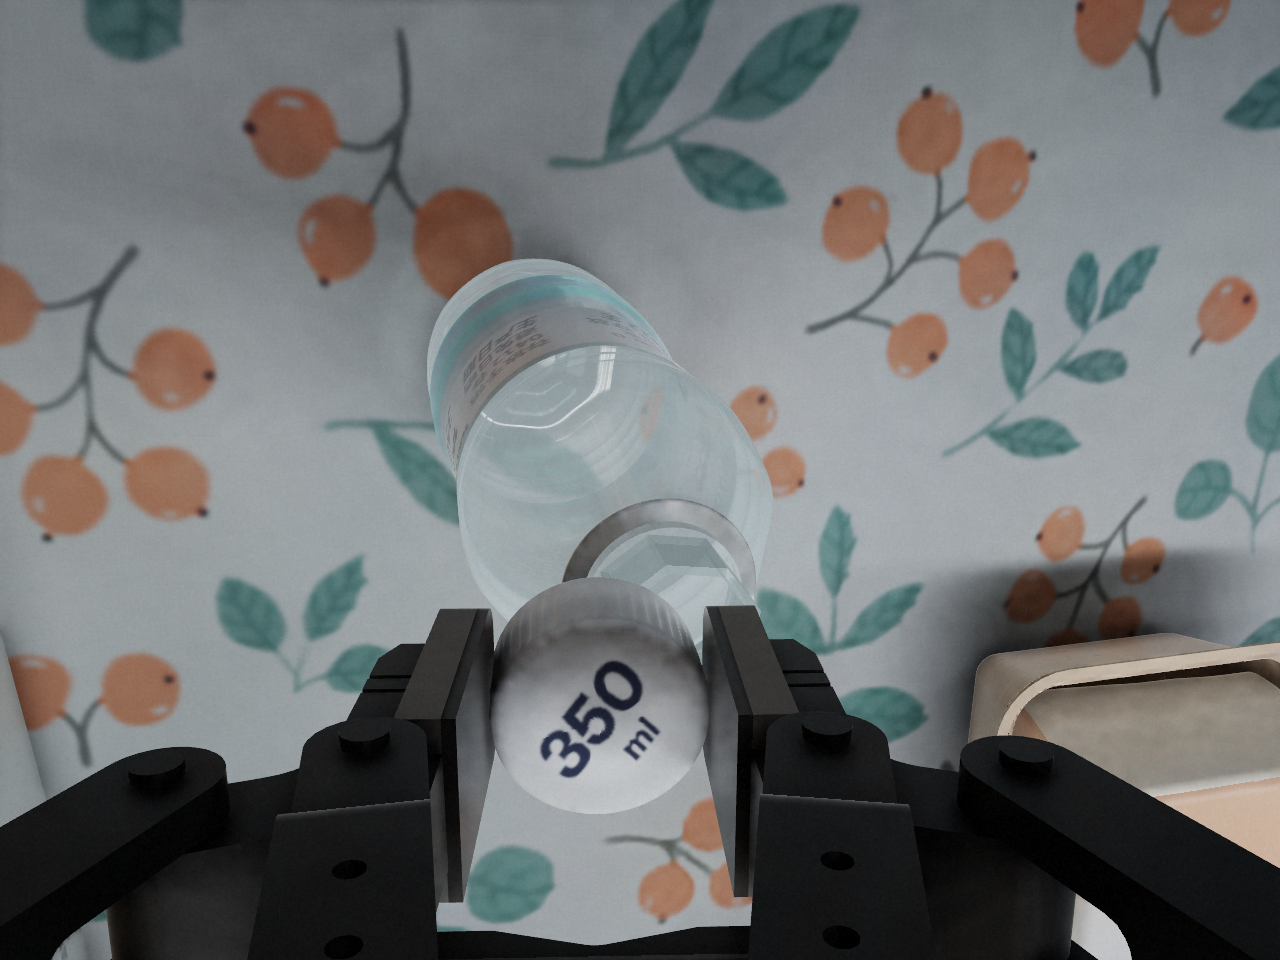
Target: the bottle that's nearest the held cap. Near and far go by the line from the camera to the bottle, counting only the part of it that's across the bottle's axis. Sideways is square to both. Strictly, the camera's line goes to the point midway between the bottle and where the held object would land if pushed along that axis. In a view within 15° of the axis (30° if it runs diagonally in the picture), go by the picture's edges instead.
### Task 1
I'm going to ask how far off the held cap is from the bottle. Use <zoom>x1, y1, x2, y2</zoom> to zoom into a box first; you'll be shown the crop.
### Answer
<zoom>320, 350, 890, 920</zoom>
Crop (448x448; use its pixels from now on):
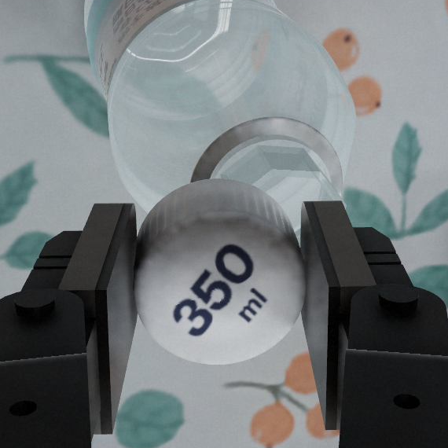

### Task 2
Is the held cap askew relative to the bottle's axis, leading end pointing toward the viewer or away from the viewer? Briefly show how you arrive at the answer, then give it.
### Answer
If it were straight, the held cap would be seen about 32° from end-on
It's seen about 27° from end-on
Its back end leans 32 - 27 = 5° toward the viewer, so its leading end points away from the viewer
Answer: away

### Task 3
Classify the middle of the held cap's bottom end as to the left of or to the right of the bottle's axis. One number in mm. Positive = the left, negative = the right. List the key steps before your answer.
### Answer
Leading end at (216, 252), bottle at (285, 225)
Gap along the axis ≈ 4.0 mm
Pushed straight on, it lands at (212, 241)
Its miss has a component of 73.8 px to the left
Scale that way ≈ 5.32 px/mm
Offset = 73.8 / 5.32 = 13.9 mm
Answer: 13.9

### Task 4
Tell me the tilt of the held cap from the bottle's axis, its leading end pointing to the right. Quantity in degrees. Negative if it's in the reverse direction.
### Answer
5
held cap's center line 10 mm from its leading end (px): (219, 279)
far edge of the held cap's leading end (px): (245, 317)
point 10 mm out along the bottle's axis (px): (300, 251)
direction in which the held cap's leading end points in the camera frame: [-0.10, -0.30, 0.95]
